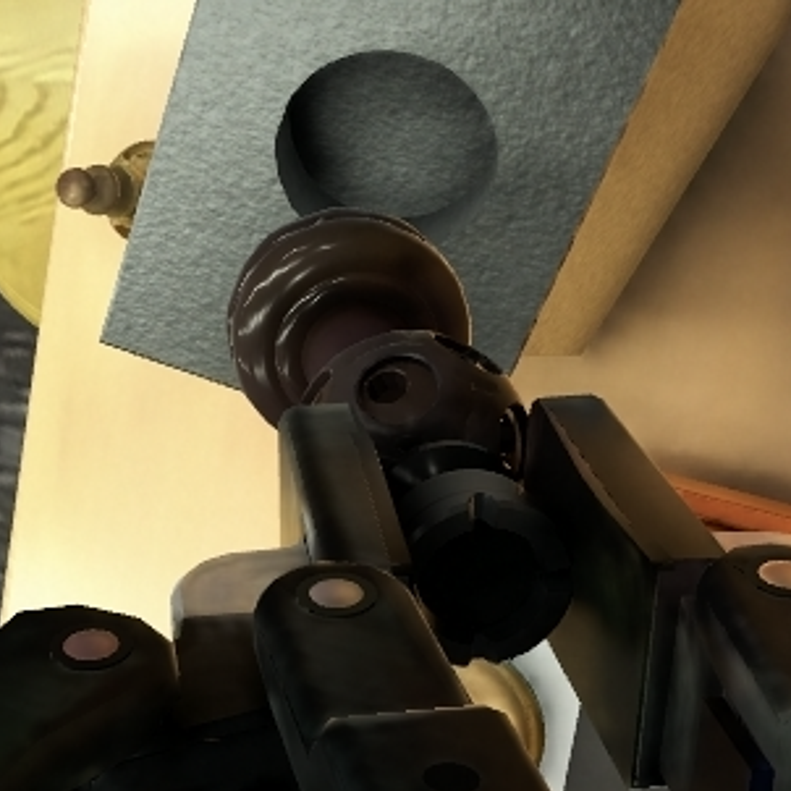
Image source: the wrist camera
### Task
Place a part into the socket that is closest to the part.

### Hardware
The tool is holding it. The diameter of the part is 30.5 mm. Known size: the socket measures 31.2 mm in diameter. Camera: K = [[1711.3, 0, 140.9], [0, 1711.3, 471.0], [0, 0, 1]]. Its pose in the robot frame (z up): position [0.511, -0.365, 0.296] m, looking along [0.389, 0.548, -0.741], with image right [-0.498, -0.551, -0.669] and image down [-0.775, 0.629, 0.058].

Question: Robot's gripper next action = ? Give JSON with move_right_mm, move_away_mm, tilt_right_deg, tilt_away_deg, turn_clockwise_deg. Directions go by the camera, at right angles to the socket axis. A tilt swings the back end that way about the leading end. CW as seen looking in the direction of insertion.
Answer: {"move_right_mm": 0.3, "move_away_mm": -10.4, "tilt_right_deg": -14, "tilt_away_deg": 14, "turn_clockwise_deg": 0}
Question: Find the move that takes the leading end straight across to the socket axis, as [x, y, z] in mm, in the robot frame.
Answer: [3.0, -9.5, 2.7]
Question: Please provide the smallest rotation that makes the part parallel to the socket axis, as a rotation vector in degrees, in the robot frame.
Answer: [-14, 7, -11]
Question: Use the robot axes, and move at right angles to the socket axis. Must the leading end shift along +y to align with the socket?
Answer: no
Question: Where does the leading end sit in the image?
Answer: (339, 316)
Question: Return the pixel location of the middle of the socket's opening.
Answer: (384, 156)
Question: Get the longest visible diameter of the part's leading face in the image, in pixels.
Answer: 232
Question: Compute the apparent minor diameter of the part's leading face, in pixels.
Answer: 214
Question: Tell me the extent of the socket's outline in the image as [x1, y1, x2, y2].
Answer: [274, 50, 497, 256]
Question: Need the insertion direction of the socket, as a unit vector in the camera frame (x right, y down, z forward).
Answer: [0.22, -0.55, 0.81]
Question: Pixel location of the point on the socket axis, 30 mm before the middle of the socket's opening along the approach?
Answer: (359, 251)
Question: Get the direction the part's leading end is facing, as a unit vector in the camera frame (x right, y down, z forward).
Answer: [-0.06, -0.40, 0.92]
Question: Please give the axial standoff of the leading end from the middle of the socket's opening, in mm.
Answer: 29.0
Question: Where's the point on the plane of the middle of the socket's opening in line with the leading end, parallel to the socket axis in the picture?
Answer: (365, 221)
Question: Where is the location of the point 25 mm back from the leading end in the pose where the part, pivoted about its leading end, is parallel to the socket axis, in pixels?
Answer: (312, 416)
